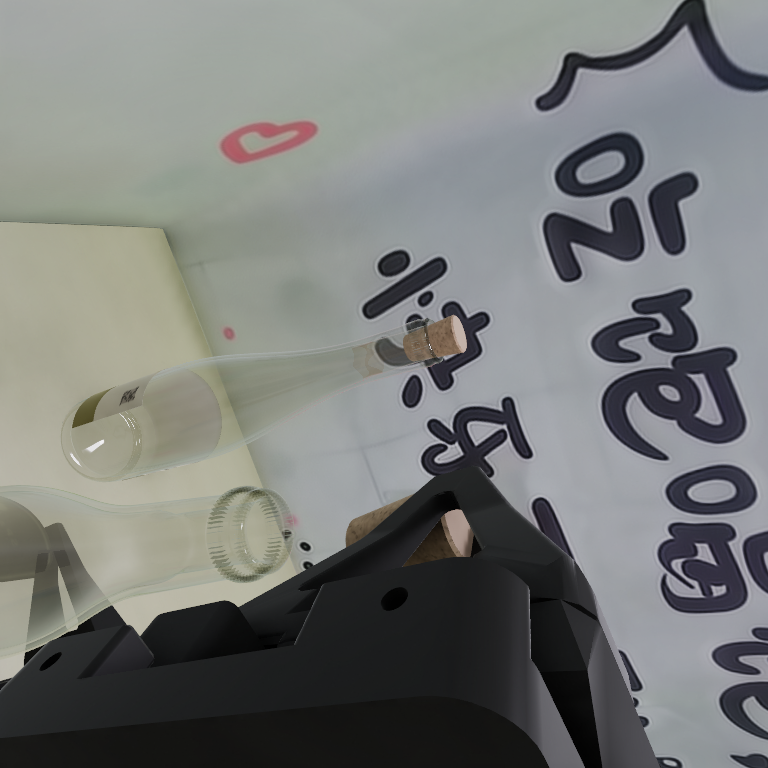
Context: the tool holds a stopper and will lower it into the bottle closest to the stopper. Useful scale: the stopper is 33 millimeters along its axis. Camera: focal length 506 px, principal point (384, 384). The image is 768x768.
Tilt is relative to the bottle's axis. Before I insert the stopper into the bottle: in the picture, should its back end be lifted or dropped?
Dropped
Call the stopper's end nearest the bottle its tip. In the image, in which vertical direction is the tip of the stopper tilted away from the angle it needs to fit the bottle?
Down
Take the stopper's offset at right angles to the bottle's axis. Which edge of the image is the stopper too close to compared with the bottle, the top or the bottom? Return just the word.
bottom
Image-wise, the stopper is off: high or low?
Low
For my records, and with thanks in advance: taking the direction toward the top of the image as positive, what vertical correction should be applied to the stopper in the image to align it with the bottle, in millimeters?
+9 mm
